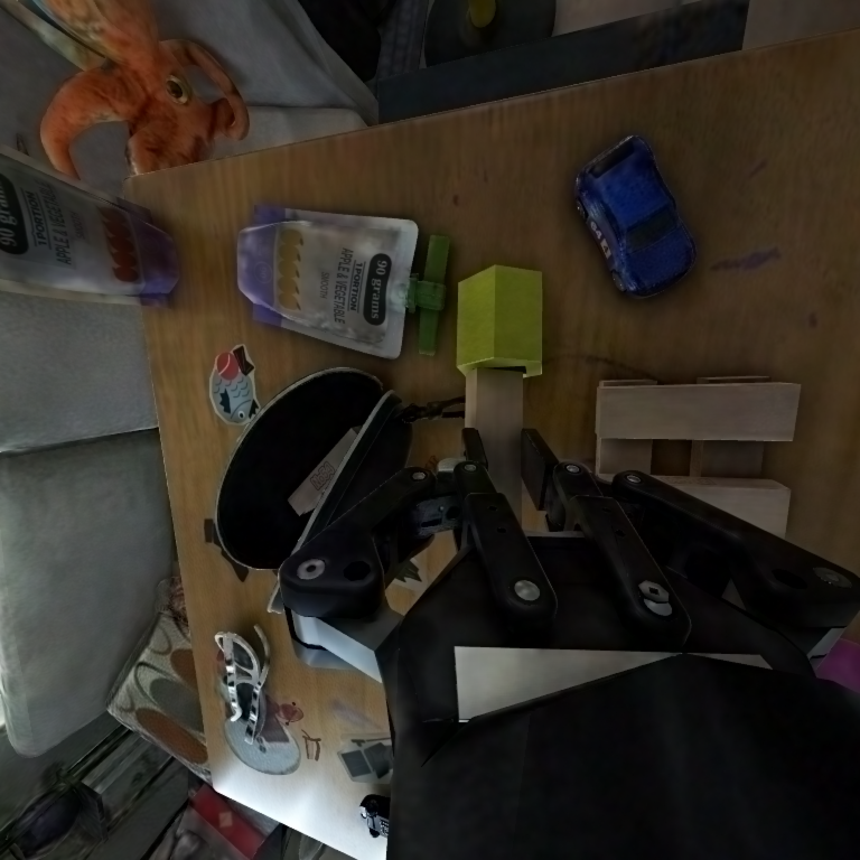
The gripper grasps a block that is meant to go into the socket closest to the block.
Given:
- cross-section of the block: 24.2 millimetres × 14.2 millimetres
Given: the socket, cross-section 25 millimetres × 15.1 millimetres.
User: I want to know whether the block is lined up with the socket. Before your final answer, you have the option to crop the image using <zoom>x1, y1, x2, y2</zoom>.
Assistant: <zoom>400, 320, 600, 520</zoom>
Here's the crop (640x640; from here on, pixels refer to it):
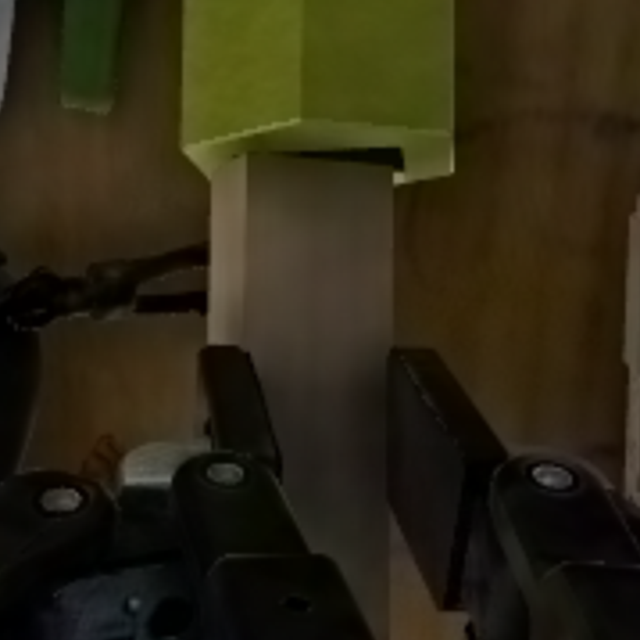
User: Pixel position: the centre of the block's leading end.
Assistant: [300, 168]
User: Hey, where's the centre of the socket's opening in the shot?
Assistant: [320, 163]
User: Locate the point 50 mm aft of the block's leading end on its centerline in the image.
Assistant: [296, 495]
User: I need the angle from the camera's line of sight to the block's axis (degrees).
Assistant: 77°
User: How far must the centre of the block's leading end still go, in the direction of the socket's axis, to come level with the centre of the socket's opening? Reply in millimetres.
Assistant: 1.4 mm
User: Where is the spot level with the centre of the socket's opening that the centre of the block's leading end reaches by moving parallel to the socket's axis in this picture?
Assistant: [300, 159]
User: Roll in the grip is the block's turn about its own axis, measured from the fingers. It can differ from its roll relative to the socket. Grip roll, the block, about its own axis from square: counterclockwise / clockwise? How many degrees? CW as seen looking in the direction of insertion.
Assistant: Clockwise, 16°
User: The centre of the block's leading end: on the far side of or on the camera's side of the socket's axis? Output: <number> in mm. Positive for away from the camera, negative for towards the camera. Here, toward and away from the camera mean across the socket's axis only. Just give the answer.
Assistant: -2.4
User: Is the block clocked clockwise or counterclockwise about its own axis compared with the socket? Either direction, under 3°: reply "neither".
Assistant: Clockwise
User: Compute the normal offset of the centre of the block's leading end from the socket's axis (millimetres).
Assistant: 3.9 mm
